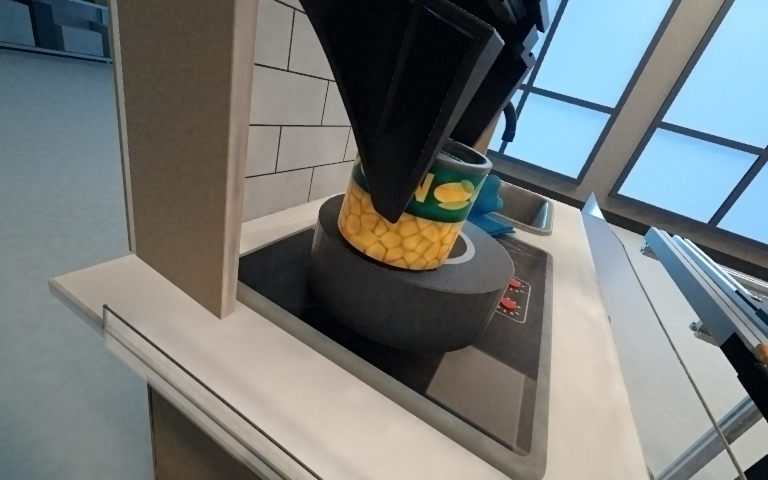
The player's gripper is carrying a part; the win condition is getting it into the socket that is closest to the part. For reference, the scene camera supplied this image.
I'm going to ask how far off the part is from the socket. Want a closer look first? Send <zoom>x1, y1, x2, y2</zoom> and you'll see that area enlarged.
<zoom>220, 100, 500, 380</zoom>
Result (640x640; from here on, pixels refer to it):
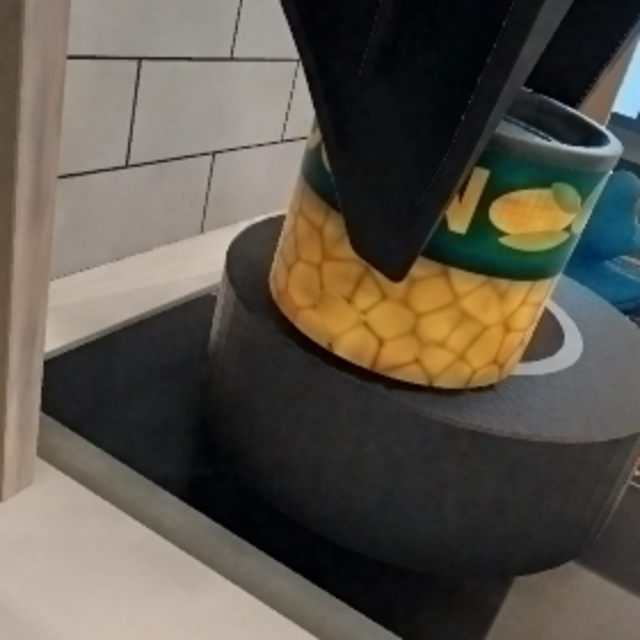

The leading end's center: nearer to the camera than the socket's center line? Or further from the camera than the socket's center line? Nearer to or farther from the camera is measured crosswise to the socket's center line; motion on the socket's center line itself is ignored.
nearer

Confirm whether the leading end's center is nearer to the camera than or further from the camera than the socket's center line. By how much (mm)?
nearer, 27 mm

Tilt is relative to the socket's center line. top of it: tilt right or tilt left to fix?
left

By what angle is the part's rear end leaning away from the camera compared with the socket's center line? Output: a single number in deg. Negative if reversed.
-1

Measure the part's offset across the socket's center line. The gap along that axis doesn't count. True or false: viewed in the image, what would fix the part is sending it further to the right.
True

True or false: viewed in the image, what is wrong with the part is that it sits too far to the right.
False

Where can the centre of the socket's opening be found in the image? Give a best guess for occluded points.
(452, 298)

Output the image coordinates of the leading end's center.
(396, 309)

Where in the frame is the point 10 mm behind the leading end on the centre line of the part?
(409, 275)

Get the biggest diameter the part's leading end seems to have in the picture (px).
263 px

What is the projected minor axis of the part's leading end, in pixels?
116 px

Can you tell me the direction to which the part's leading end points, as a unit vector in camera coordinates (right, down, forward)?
[-0.30, 0.84, 0.46]

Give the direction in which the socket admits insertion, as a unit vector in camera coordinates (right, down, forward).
[-0.26, 0.86, 0.43]

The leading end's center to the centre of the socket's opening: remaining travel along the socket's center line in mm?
4 mm

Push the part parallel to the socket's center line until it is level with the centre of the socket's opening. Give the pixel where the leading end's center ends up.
(392, 322)

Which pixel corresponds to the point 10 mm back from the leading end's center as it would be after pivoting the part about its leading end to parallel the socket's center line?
(407, 274)
